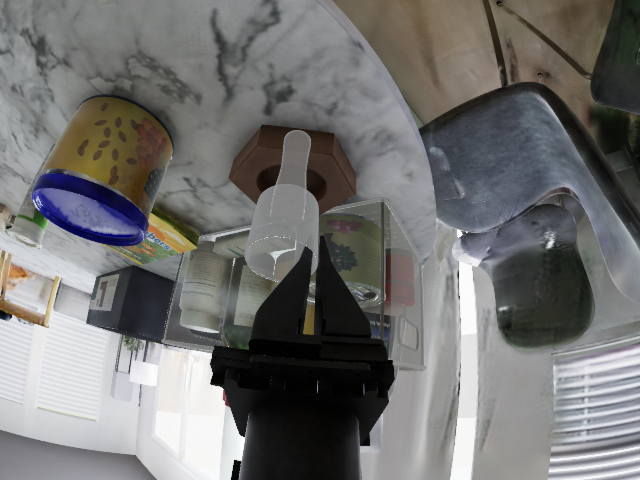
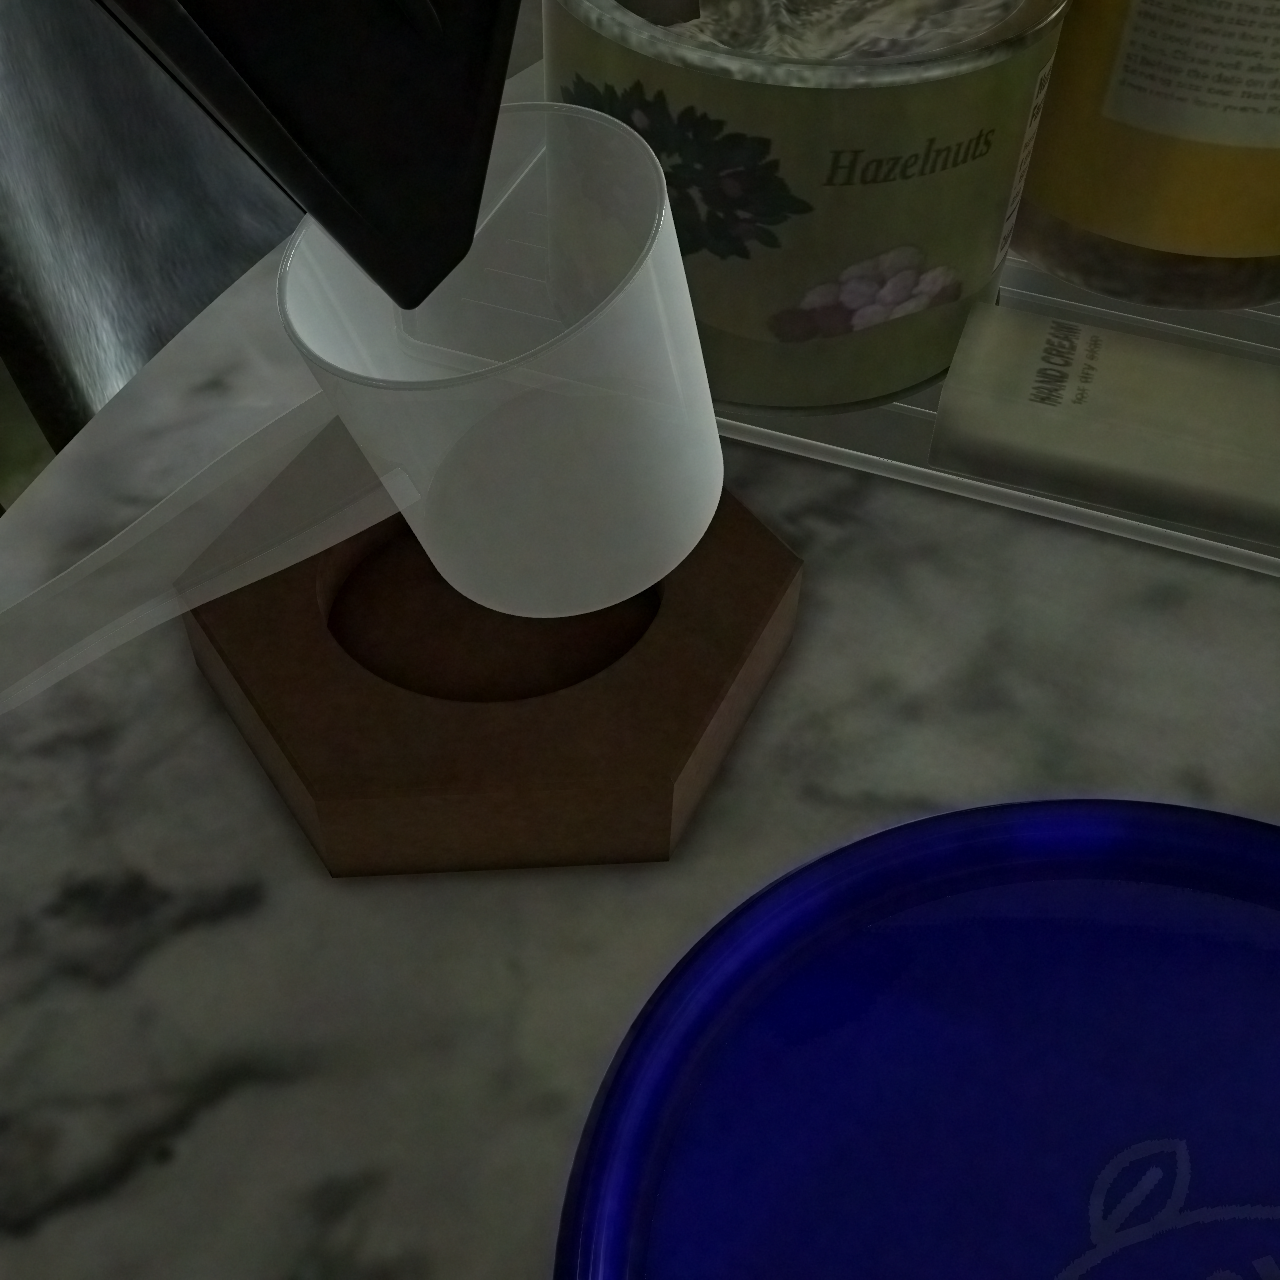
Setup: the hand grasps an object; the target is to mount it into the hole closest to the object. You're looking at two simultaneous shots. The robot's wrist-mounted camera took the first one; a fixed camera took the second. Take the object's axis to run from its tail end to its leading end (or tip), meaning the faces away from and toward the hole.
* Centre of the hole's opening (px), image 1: [291, 186]
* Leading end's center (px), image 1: [288, 206]
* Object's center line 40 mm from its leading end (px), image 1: [281, 251]
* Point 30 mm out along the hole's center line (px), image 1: [285, 225]
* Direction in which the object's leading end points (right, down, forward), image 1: [0.03, -0.76, 0.64]
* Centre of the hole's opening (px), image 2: [492, 569]
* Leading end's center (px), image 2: [572, 495]
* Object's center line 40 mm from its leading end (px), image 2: [491, 286]
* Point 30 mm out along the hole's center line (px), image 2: [481, 403]
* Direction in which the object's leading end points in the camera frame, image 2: [0.21, 0.54, 0.81]
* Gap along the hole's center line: 8.5 mm
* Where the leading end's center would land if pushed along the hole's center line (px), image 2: [573, 538]
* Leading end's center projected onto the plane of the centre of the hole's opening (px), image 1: [289, 196]
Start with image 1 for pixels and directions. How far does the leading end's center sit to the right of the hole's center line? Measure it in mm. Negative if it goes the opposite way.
-0.4
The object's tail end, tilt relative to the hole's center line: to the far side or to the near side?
Near side
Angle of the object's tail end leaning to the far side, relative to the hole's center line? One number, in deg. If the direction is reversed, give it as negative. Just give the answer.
-15.6
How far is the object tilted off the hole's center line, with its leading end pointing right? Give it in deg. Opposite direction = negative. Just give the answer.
-0.1
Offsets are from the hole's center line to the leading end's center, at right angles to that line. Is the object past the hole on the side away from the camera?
Yes
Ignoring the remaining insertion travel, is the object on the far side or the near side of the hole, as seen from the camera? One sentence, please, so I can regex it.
It is on the far side.
